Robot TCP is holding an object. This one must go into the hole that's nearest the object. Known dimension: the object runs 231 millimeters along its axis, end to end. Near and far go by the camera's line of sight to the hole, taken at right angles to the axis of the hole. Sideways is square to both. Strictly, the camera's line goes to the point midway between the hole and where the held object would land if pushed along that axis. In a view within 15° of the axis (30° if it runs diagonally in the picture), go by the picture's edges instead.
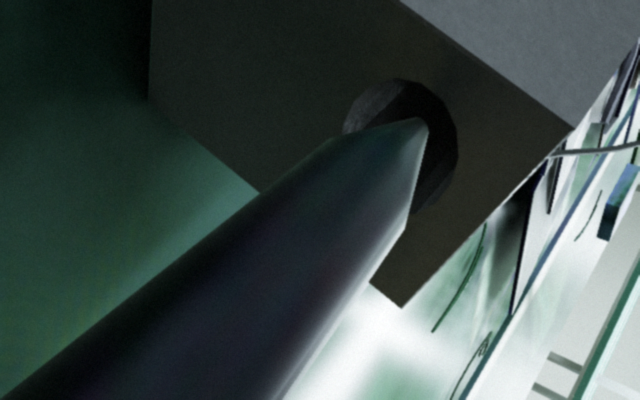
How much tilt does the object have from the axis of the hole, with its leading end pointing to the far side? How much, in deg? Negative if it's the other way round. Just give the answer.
-1
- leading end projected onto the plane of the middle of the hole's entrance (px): (429, 117)
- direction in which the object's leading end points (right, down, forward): [0.59, -0.61, 0.53]
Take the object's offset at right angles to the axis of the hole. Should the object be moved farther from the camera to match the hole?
Yes
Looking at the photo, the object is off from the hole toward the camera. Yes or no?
Yes
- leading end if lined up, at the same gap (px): (381, 167)
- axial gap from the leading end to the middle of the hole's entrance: 5 mm
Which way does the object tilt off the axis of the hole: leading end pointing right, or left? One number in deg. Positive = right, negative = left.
-1
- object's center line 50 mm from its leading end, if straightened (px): (233, 325)
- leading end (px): (415, 132)
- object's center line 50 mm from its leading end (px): (234, 330)
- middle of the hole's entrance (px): (395, 153)
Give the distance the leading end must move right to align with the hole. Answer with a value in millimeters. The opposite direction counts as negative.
0
